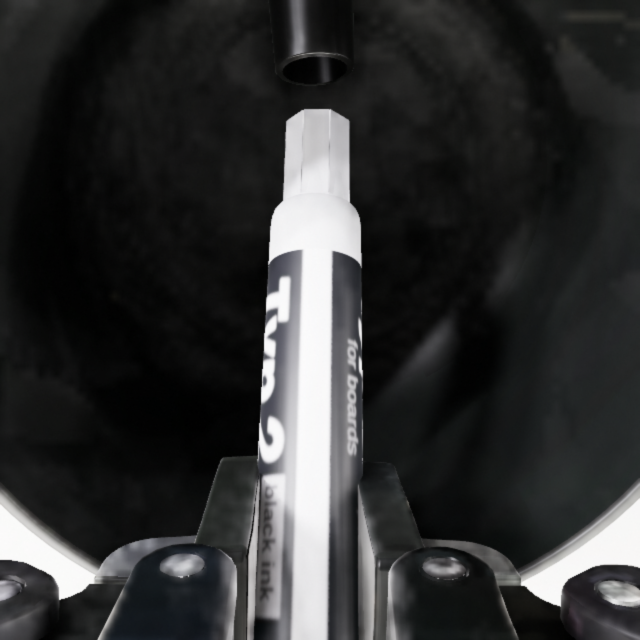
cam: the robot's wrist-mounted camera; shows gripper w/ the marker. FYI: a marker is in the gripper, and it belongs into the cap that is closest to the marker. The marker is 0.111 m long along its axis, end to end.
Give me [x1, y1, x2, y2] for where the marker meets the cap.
[120, 0, 510, 390]
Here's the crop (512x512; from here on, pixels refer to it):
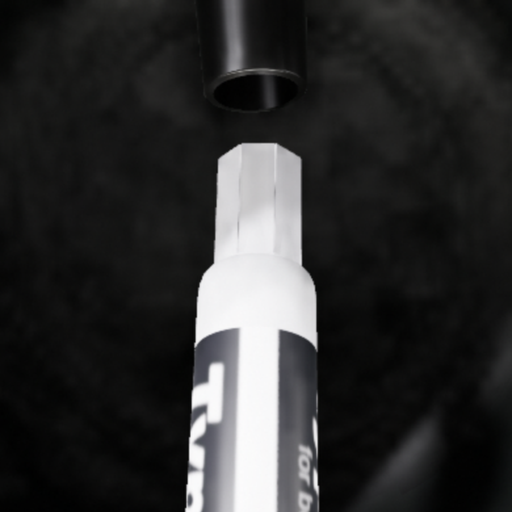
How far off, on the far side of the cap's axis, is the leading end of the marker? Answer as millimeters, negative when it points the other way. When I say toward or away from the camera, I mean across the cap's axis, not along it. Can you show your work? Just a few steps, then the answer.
Leading end at [260, 168], cap at [255, 92]
Gap along the axis ≈ 13.1 mm
Pushed straight in, it lands at [255, 84]
Its miss has a component of 8.5 px to the near side
Scale that way ≈ 2.76 px/mm
Offset = 8.5 / 2.76 = 3.1 mm
Answer: -3.1
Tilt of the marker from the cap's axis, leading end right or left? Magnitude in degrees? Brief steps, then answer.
Leading end at [260, 168]
50 mm back along its center line: [253, 488]
If it were straight, that would be at [279, 501]
The difference has a component of 24.6 px left
At about 7.16 px/mm, that's 24.6 / 7.16 = 3.4 mm
Its rear end leans asin(3.4 / 50) = 4° that way, so its leading end points right
Answer: right, 4°
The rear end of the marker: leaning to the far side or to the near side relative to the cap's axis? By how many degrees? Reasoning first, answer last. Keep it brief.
If it were straight, the marker would be seen about 71° from end-on
It's seen about 55° from end-on
Its rear end leans 71 - 55 = 16° to the near side, so its leading end points to the far side
Answer: near side, 16°
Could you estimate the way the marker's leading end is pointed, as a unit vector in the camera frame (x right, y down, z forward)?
[0.02, -0.94, 0.34]
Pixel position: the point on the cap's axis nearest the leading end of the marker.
[260, 175]
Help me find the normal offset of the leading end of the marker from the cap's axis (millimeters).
3.1 mm
